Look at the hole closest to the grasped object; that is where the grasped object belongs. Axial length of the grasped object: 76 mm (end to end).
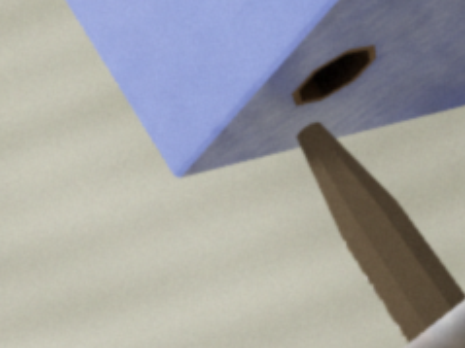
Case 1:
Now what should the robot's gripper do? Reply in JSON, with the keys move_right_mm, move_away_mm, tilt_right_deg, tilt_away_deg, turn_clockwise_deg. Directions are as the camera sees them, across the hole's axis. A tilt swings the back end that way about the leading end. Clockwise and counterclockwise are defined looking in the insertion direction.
{"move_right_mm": 5.3, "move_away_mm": -0.5, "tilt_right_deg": -2, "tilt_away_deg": 5, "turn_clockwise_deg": 0}
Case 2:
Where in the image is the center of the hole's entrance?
(334, 75)
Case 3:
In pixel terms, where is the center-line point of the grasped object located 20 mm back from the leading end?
(414, 287)
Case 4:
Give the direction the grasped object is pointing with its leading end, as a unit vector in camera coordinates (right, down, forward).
[-0.55, -0.80, 0.24]
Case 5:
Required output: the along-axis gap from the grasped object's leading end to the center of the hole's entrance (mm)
3.0 mm
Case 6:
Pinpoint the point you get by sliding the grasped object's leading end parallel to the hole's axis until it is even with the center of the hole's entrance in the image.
(291, 105)
